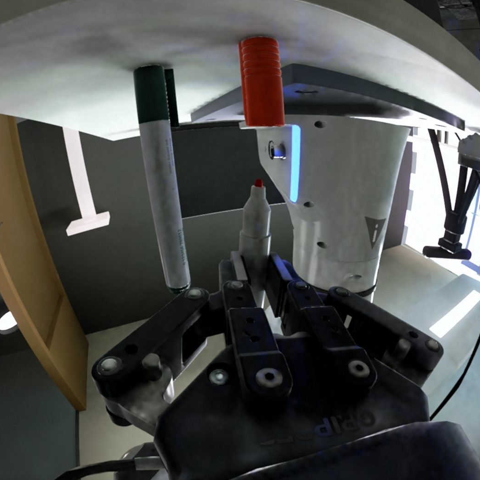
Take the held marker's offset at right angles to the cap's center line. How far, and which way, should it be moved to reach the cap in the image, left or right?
5 mm right

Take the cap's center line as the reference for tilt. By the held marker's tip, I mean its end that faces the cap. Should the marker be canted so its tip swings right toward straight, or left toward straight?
Left

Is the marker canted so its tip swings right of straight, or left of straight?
Right

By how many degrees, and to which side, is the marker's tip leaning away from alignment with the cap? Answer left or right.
6 degrees, right
